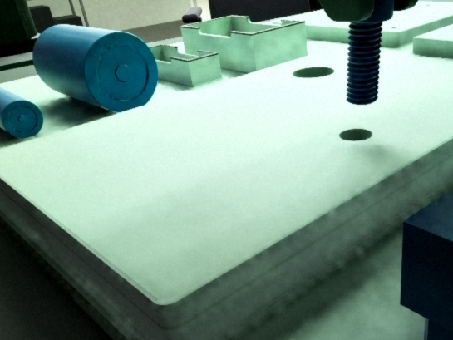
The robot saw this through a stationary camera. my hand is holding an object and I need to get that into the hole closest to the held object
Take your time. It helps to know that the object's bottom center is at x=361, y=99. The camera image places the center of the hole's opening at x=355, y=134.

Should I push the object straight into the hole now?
No. Swing the object's back end 4° left and 3° farther from the camera, pivoting on its bottom. Move the object 1.9 mm left and 1.5 mm farther from the camera. Then guide it straight in.

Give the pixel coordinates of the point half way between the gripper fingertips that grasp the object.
x=373, y=13

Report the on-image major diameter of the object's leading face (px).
31 px

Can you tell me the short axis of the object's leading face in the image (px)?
11 px

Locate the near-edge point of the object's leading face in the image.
x=362, y=105

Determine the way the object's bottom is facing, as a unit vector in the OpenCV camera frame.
[0.02, 0.83, 0.56]

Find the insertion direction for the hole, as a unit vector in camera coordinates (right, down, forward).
[0.08, 0.86, 0.51]

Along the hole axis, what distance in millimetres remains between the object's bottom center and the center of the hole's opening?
10.0 mm

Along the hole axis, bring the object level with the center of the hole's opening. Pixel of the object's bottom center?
x=362, y=136

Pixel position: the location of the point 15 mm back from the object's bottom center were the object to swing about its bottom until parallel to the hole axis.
x=360, y=40
